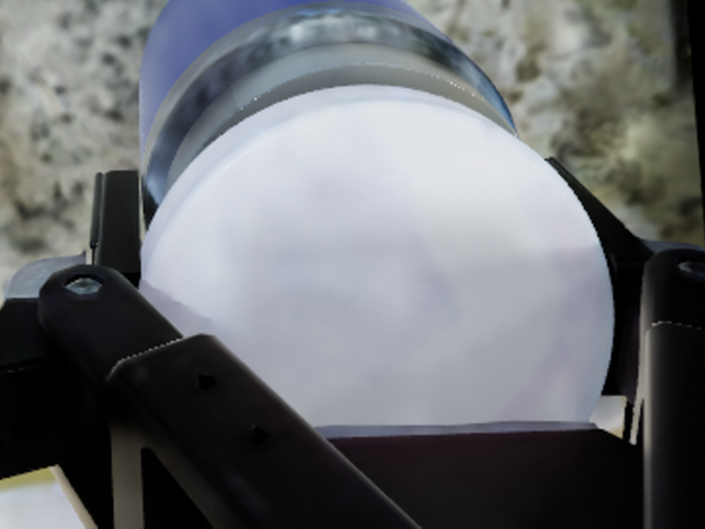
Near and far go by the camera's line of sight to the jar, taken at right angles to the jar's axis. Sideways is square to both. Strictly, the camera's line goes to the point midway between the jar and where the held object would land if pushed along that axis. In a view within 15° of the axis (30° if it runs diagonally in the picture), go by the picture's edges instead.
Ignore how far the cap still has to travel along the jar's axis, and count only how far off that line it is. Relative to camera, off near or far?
Far
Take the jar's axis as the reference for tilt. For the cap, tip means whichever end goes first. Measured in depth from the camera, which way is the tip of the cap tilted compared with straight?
Away from the camera
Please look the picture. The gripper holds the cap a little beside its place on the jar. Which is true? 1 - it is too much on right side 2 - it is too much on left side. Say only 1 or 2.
2
